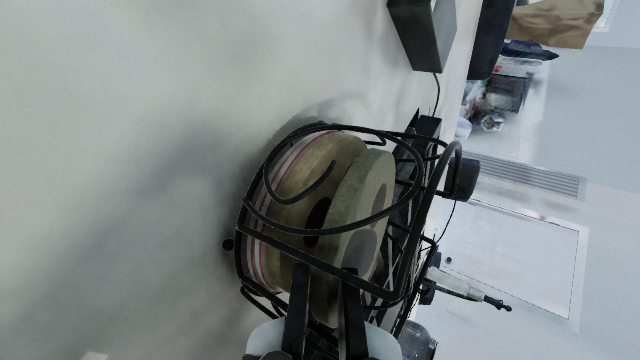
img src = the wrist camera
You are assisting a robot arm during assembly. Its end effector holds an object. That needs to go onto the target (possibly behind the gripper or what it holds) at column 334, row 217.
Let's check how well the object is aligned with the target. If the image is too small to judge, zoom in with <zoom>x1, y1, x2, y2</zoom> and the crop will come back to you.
<zoom>140, 30, 460, 350</zoom>
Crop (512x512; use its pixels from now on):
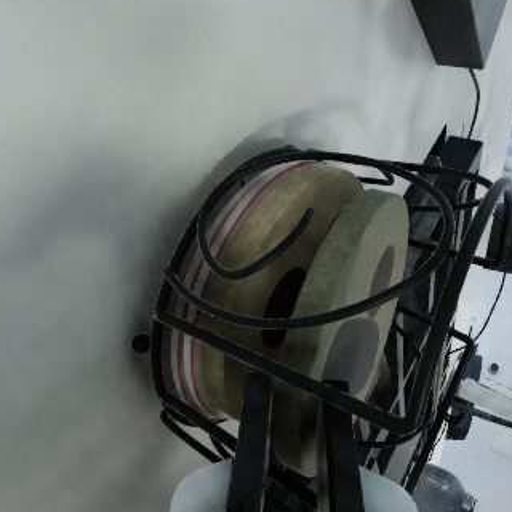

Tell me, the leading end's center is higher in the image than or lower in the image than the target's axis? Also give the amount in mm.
4.2 mm lower

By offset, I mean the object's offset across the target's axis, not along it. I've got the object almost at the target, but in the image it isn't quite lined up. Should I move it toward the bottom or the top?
top

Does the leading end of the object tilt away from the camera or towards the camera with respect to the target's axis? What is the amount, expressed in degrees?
3° towards

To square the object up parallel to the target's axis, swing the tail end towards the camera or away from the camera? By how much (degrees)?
3° towards

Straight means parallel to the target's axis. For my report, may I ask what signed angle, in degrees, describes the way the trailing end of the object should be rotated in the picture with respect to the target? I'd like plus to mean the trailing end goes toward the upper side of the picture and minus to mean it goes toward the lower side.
-4°

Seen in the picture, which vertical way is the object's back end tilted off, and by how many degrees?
Up, 4°
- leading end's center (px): (340, 324)
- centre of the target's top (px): (311, 299)
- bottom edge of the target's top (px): (258, 427)
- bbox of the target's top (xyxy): [224, 168, 370, 426]
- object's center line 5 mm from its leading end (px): (353, 328)
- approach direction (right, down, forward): [-0.83, -0.30, 0.47]
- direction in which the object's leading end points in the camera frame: [-0.88, -0.25, 0.41]
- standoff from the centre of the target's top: 13.8 mm
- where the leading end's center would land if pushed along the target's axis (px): (307, 309)
